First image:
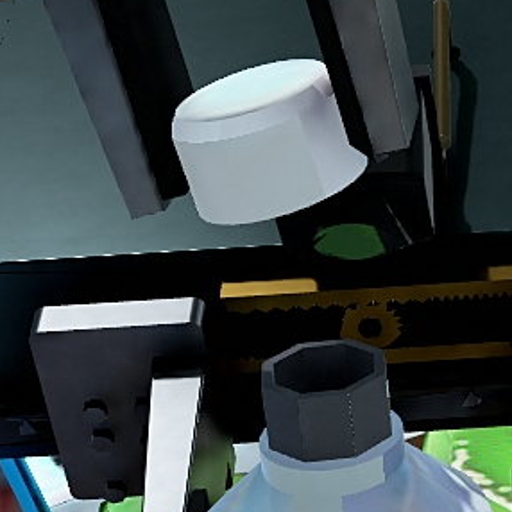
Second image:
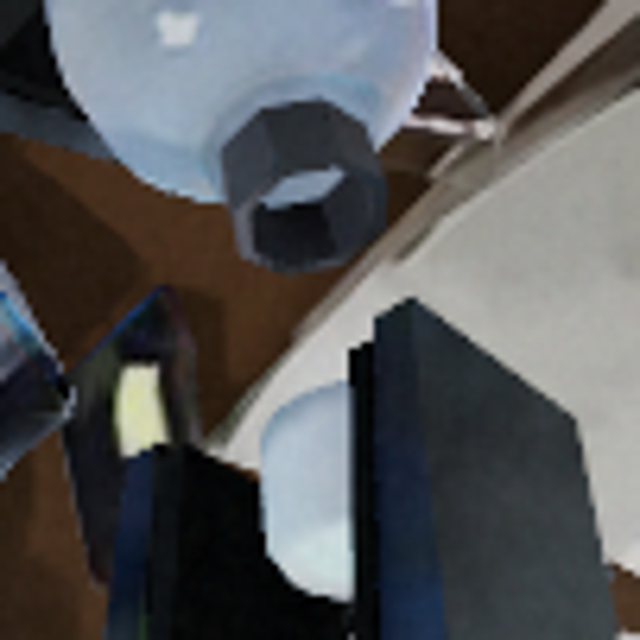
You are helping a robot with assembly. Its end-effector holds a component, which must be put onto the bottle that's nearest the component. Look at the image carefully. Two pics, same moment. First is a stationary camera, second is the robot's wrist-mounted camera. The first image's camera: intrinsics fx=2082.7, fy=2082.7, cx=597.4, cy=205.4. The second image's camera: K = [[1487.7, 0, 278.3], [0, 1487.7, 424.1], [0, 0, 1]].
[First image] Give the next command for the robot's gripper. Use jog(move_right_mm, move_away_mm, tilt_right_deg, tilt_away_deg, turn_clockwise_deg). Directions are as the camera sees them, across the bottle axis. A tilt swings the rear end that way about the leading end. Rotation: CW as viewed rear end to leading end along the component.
jog(2.2, 1.2, 11, -3, 0)
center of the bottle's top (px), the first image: (323, 368)
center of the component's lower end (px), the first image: (283, 184)
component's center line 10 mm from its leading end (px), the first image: (258, 111)
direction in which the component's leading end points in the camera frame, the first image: [0.26, 0.89, 0.37]
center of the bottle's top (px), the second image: (313, 219)
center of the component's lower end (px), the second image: (374, 435)
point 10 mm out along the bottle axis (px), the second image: (337, 289)
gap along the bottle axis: 26.7 mm
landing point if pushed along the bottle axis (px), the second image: (309, 237)
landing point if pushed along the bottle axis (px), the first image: (306, 374)
